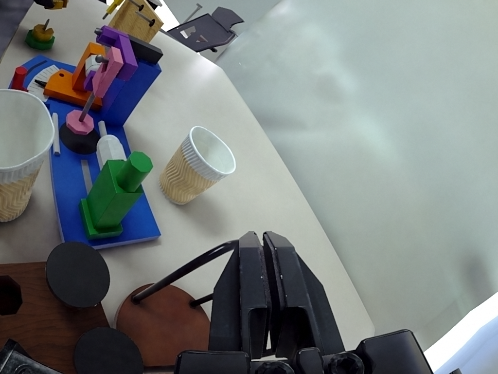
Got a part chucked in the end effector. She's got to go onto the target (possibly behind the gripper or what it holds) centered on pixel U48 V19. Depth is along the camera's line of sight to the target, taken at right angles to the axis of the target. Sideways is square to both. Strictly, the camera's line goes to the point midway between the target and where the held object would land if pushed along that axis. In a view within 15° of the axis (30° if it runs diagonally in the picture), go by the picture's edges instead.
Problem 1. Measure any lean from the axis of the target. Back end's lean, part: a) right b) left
b
